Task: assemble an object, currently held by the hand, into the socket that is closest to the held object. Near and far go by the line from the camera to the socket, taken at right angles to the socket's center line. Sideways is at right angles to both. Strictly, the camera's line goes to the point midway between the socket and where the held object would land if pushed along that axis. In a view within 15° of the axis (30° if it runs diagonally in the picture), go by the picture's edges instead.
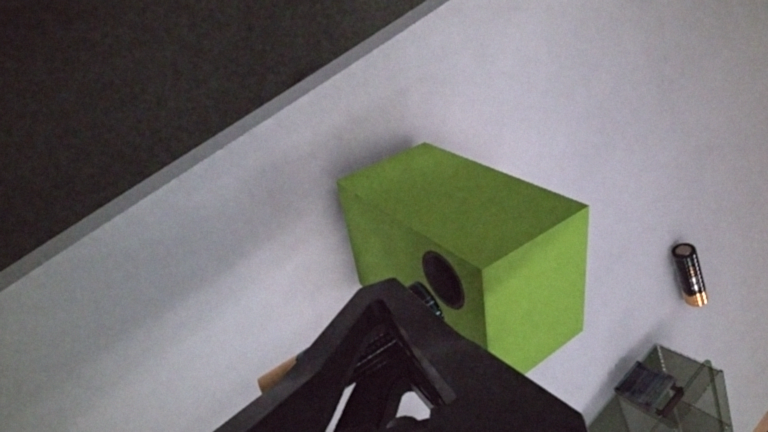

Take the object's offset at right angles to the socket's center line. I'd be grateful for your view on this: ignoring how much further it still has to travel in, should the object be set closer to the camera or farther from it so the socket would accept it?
farther
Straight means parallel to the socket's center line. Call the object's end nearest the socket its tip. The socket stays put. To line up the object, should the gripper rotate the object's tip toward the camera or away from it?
Rotate the tip 11.1° away from the camera.
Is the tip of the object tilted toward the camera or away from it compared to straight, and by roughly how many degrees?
Toward the camera, 11.1°
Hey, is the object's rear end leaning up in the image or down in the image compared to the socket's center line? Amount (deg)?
1.3° down
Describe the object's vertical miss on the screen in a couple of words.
Too far down
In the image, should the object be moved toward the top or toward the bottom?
Top
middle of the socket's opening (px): [442, 280]
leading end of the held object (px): [431, 301]
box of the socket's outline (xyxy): [425, 255, 461, 305]
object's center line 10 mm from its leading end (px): [400, 321]
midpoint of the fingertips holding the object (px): [392, 319]
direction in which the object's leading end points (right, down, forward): [0.84, -0.48, 0.24]
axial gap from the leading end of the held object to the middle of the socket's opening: 8 mm
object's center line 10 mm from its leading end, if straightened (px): [401, 319]
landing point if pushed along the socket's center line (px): [453, 288]
